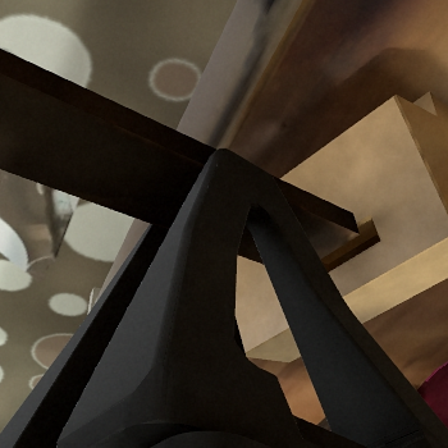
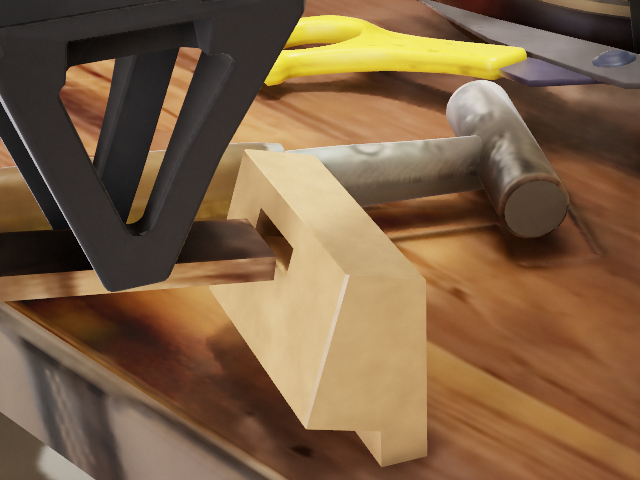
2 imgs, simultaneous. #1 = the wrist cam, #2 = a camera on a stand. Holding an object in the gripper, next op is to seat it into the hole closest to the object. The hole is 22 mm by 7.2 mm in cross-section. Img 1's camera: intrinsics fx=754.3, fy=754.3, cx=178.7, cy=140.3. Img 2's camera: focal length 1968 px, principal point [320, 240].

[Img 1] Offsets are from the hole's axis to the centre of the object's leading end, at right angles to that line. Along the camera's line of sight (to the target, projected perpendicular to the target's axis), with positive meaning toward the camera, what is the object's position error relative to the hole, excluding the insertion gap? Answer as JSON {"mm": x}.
{"mm": -2.1}
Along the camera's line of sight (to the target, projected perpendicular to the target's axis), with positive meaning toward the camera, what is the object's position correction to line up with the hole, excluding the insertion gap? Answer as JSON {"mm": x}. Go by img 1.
{"mm": 2.1}
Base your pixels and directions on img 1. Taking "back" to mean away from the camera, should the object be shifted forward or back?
forward
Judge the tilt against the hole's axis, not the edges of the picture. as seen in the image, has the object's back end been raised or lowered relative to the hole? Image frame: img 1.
it's been raised.
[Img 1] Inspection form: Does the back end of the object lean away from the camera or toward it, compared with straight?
The back end leans 6° away from the camera.
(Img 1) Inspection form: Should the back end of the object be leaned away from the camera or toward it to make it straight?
The back end should be leaned 6° toward the camera.
